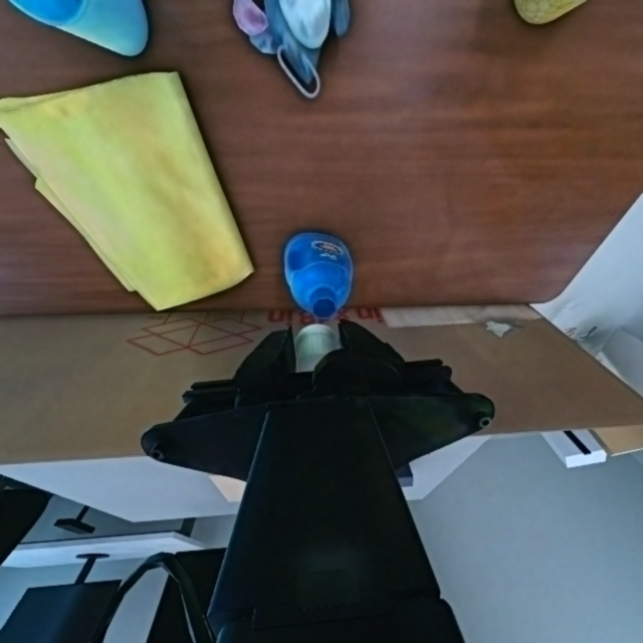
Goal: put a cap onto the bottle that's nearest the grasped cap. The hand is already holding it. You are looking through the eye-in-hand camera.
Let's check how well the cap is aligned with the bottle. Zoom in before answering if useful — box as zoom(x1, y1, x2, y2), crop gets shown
zoom(260, 280, 370, 390)
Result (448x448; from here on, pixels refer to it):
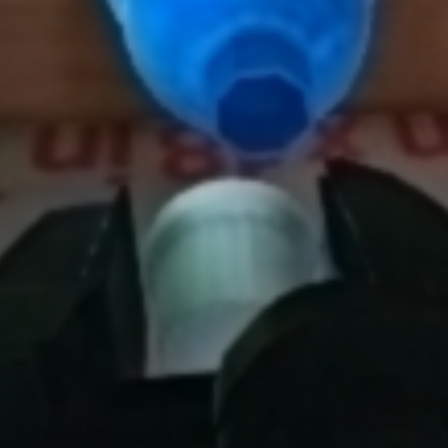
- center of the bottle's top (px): (262, 114)
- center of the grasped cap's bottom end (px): (232, 247)
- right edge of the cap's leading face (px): (317, 239)
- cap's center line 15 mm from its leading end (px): (236, 315)
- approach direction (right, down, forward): [-0.06, -0.61, 0.79]
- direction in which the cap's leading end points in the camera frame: [-0.06, -0.53, 0.84]
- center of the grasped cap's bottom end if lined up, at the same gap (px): (278, 237)
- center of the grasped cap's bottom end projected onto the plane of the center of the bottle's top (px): (224, 123)
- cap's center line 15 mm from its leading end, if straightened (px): (236, 323)
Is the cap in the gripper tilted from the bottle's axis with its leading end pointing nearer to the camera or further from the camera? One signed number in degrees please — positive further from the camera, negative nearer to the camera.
5.4
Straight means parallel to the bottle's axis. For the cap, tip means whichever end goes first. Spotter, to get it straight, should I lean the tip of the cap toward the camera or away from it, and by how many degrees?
Toward the camera, 5.4°
